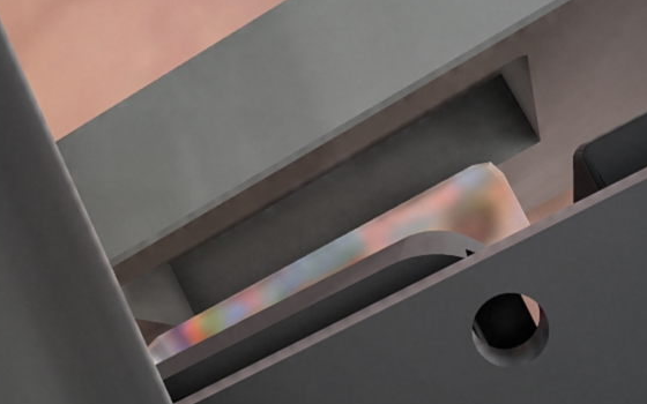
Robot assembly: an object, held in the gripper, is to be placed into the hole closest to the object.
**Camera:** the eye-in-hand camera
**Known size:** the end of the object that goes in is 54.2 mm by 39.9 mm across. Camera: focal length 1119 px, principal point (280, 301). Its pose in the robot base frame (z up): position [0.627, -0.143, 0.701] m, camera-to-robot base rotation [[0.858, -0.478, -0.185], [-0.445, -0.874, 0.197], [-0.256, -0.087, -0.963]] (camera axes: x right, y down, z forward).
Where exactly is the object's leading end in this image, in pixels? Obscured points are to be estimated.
(341, 277)
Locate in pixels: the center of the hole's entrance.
(335, 216)
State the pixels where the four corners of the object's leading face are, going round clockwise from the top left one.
(138, 344), (486, 152), (512, 220), (232, 371)
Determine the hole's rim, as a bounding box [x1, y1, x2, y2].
[82, 51, 540, 330]
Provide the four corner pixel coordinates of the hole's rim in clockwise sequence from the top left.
(82, 308), (526, 51), (540, 141), (202, 330)
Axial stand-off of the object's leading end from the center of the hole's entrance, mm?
2.3 mm
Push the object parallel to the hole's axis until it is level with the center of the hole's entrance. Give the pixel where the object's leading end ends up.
(334, 263)
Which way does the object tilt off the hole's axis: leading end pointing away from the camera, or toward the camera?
Away
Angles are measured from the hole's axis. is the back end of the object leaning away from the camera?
no
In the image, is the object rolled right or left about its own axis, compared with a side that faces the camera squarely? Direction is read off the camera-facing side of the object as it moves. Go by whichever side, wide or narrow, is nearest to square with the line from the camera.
Left
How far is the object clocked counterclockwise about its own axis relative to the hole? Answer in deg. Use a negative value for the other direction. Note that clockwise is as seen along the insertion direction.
-1
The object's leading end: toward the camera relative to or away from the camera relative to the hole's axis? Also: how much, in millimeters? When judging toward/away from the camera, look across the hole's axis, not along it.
Away, 26.0 mm
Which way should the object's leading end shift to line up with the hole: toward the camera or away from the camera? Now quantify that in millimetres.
Toward, 26.0 mm
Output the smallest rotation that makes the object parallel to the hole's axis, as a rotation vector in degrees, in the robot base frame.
[4, 0, 0]
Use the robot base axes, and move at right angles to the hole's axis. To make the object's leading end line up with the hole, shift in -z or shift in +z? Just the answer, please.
+z
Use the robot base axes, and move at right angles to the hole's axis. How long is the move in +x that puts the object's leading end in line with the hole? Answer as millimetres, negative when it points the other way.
6.3
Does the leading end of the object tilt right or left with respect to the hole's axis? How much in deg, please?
Right, 1°
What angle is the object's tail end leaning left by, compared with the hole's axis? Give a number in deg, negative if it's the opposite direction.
1
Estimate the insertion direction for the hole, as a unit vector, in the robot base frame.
[0.00, 1.00, 0.00]
